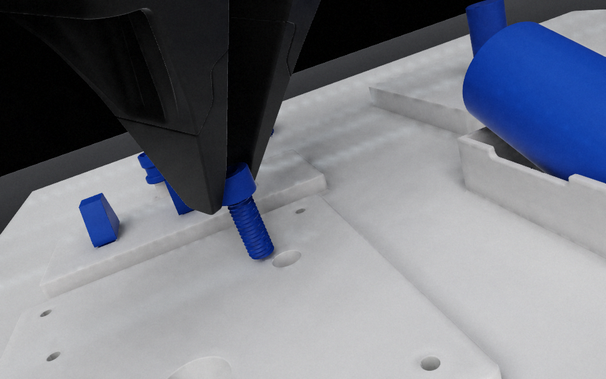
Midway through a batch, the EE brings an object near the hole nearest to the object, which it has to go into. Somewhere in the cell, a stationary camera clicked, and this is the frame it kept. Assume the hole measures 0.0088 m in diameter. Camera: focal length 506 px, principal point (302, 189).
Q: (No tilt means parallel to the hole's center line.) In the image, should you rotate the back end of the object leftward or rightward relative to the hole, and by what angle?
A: Rightward, 3°

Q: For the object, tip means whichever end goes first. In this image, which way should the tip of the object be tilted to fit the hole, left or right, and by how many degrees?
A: Left, 3 degrees

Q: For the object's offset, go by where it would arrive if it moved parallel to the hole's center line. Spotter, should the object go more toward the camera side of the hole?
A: Yes

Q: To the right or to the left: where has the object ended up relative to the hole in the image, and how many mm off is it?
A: To the left, 6.3 mm

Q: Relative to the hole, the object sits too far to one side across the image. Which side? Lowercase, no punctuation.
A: left
